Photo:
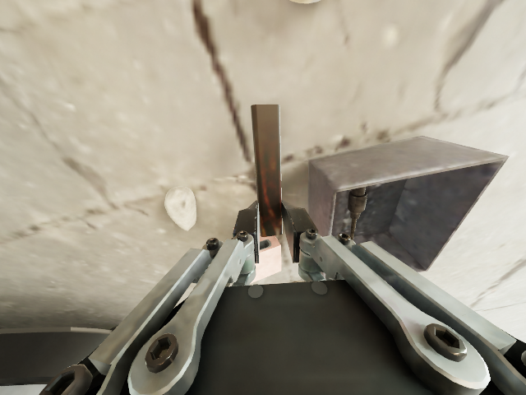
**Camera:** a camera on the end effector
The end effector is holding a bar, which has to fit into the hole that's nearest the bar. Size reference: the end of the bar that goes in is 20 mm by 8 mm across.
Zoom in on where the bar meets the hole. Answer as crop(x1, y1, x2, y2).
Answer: crop(210, 150, 340, 280)
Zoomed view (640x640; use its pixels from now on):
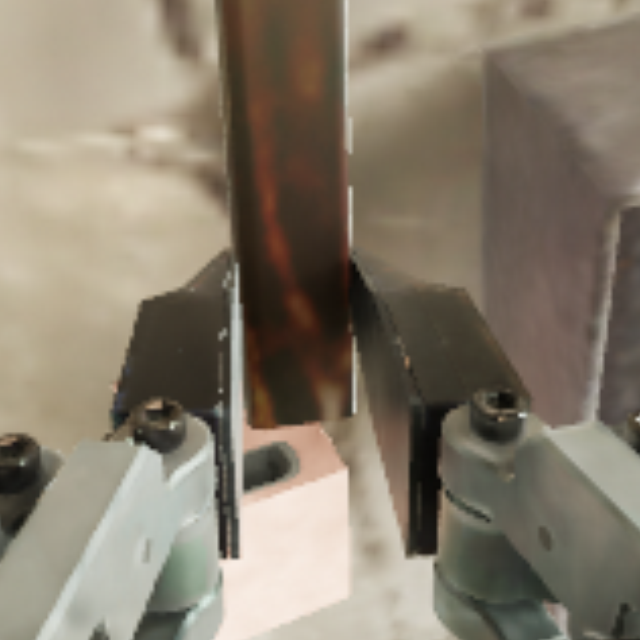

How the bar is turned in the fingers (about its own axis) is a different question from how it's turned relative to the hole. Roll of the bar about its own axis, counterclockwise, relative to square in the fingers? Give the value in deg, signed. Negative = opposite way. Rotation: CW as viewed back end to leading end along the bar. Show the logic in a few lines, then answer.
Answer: Across its leading end, its midline runs from (245, 420) to (353, 405)
Square in the fingers, that would run from (244, 416) to (354, 410)
So it's rolled about 8° counterclockwise
Answer: 8

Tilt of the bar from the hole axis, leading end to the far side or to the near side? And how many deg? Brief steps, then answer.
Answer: If it were straight, the bar would be seen about 43° from end-on
It's seen about 58° from end-on
Its back end leans 58 - 43 = 15° to the far side, so its leading end points to the near side
Answer: 15° to the near side

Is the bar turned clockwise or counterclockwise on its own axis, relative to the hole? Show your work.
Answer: Across its leading end, its midline runs from (245, 420) to (353, 405)
Matched to the hole, that would run from (247, 426) to (349, 401)
So it's rolled about 10° clockwise
Answer: clockwise

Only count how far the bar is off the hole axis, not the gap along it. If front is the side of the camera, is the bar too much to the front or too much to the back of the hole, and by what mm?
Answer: Too much to the front, 5.6 mm.

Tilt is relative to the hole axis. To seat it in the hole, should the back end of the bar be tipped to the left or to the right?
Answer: left

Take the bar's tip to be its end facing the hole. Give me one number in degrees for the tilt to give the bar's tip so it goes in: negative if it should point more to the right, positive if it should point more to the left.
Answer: -2°

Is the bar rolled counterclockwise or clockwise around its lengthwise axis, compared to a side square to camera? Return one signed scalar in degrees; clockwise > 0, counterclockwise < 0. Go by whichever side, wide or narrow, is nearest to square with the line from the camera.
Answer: -11
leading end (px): (299, 413)
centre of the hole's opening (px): (240, 474)
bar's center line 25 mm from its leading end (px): (293, 284)
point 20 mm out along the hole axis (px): (231, 404)
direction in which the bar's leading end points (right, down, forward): [0.06, 0.95, 0.32]
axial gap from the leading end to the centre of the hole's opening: 21.8 mm
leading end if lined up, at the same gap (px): (230, 397)
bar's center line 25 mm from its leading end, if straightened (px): (293, 305)
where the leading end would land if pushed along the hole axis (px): (304, 491)
